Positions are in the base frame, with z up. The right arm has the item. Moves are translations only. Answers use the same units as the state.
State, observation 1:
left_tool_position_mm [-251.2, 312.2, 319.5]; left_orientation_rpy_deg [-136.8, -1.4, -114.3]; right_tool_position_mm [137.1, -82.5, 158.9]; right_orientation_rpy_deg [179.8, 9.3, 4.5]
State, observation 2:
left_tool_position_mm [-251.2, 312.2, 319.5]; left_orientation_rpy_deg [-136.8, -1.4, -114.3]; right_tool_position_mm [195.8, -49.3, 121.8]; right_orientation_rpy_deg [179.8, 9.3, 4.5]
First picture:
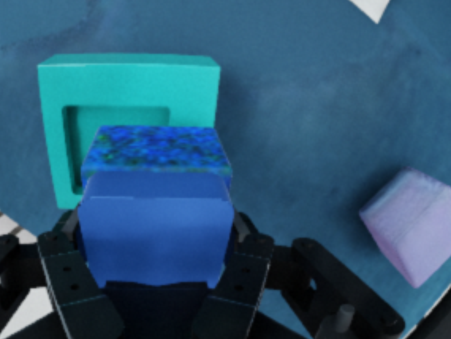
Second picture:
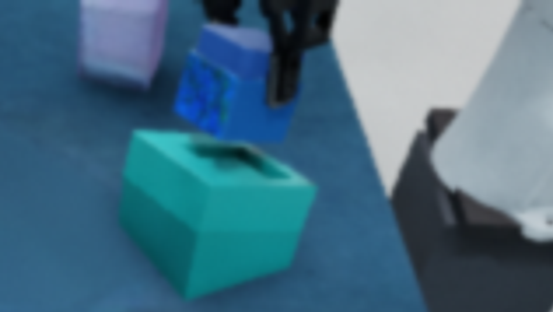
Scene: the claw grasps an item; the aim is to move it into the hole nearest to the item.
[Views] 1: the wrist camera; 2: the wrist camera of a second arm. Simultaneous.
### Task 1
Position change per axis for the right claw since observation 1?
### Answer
[58.7, 33.2, -37.1]

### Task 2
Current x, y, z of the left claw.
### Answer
[-251.2, 312.2, 319.5]
